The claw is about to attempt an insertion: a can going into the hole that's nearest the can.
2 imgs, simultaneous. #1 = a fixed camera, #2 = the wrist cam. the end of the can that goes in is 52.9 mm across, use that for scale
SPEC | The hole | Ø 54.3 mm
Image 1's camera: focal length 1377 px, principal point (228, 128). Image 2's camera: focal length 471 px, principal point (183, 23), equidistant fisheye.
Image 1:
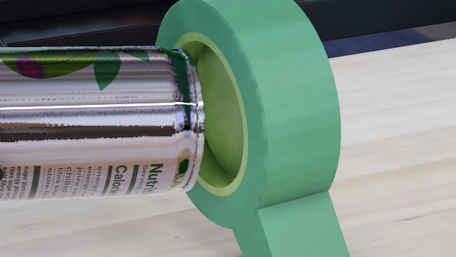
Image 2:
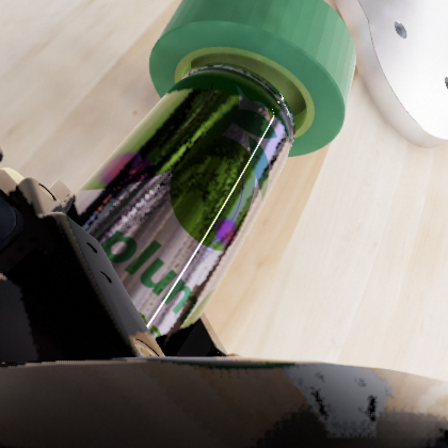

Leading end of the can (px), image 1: (183, 119)
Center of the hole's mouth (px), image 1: (205, 114)
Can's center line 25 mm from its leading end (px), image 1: (116, 121)
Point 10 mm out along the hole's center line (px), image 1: (181, 120)
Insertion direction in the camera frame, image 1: [0.87, -0.20, 0.46]
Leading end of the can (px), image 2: (234, 116)
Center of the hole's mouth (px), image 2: (242, 100)
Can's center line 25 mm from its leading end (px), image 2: (206, 157)
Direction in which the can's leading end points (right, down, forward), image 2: [0.48, -0.46, 0.75]
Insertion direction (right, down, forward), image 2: [0.38, -0.66, 0.65]
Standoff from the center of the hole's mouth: 9 mm
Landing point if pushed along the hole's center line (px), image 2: (241, 99)
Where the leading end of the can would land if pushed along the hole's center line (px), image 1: (205, 115)
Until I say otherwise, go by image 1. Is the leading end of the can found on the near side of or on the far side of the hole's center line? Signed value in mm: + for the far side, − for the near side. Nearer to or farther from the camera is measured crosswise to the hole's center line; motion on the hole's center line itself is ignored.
0
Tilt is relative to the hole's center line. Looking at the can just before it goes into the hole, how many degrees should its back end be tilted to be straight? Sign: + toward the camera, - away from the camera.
+9°
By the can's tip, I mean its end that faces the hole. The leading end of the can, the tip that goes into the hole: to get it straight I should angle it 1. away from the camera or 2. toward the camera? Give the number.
1
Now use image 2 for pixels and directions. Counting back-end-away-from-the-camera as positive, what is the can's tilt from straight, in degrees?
-11 degrees
